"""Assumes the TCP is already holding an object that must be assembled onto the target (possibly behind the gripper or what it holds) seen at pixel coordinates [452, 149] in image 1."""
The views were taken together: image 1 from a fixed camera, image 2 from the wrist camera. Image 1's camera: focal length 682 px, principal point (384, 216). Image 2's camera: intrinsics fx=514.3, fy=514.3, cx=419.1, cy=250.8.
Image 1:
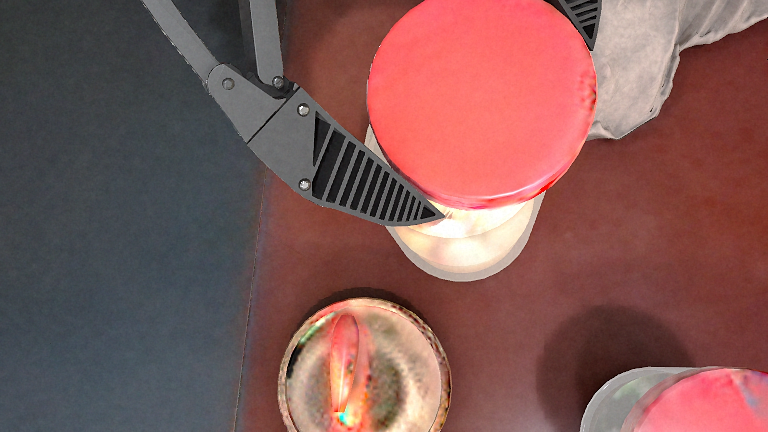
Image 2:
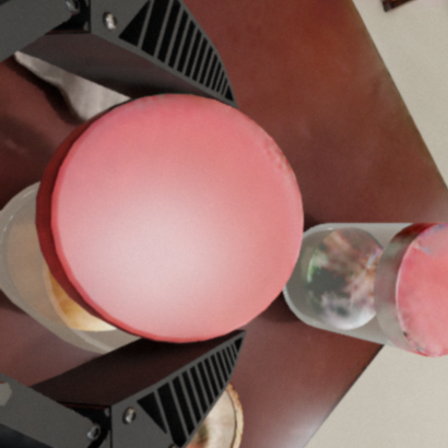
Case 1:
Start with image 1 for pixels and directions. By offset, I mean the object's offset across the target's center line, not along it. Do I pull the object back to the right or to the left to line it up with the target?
left
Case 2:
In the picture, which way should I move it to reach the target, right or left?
left
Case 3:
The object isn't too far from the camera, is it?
Yes, it is.
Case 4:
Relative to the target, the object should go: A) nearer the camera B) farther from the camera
A
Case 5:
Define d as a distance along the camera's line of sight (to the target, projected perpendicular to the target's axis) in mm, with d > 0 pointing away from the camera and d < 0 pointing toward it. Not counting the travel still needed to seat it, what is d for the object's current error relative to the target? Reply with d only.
9.2
